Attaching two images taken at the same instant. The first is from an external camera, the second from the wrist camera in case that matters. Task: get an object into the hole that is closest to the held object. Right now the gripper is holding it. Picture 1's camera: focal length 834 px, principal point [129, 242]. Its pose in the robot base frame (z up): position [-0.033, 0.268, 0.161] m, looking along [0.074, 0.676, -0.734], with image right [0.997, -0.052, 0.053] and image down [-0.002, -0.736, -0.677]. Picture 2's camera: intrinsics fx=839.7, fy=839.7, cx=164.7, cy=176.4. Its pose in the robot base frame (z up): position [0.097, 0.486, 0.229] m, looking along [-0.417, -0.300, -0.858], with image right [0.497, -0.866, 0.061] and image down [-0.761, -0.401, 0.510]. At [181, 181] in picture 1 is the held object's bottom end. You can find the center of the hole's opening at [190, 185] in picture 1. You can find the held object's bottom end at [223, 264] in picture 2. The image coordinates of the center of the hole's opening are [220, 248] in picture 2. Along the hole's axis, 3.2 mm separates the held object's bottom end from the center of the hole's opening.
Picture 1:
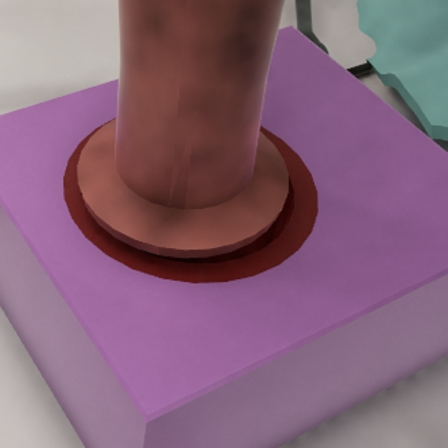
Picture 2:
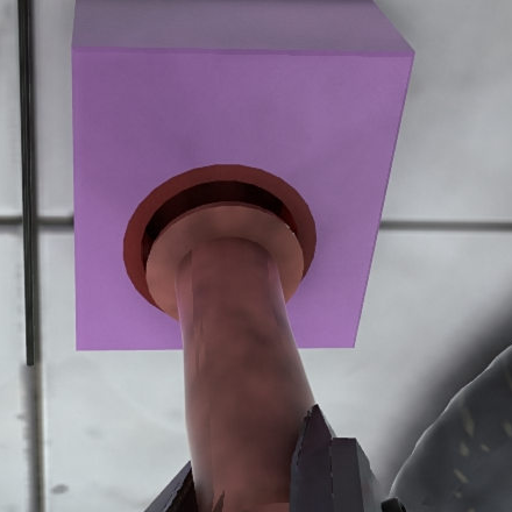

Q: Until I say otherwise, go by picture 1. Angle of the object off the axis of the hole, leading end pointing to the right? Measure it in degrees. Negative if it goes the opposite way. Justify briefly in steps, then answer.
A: Leading end at [181, 181]
30 mm back along its center line: [194, 60]
If it were straight, that would be at [198, 60]
The difference has a component of 4.1 px to the left
At about 5.56 px/mm, that's 4.1 / 5.56 = 0.7 mm
Its rear end leans asin(0.7 / 30) = 1° that way, so its leading end points to the right
=> +1

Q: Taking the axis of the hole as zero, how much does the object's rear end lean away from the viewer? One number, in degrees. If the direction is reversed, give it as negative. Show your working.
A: If it were straight, the object would be seen about 47° from end-on
It's seen about 47° from end-on
Its rear end leans 47 - 47 = 0°
=> 0

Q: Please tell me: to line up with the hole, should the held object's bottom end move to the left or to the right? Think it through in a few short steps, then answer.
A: Leading end at [181, 181], hole at [190, 185]
Gap along the axis ≈ 3.2 mm
Pushed straight in, it lands at [180, 193]
Its miss has a component of 9.2 px to the left
Scale that way ≈ 4.76 px/mm
Offset = 9.2 / 4.76 = 1.9 mm
=> Right

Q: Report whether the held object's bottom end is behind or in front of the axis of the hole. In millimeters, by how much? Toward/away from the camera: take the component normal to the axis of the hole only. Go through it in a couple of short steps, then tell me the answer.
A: Picture 1: leading end at [181, 181], hole at [190, 185]
Picture 2: leading end at [223, 264], hole at [220, 248]
Let g be the gap along the axis, d the offset away from picture 1's camera, and s the offset to the right in picture 1
s ≈ -1.9 mm
In picture 1 it looks 0.5 mm out along the axis: 0.73 g + 0.68 d + 0.01 s = 0.5
In picture 2 it looks 4.6 mm out along the axis: 0.59 g - 0.64 d - 0.5 s = 4.6
Solving: g = 3.2 mm, d = -2.7 mm
=> 2.7 mm in front
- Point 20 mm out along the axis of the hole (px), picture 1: [201, 110]
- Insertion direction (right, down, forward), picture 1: [-0.05, 0.68, 0.73]
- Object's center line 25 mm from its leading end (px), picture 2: [234, 326]
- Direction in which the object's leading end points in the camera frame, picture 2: [-0.05, -0.53, 0.85]
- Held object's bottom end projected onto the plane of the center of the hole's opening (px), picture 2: [222, 257]

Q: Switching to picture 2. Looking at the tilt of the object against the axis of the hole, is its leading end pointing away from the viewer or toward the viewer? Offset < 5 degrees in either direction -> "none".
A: none
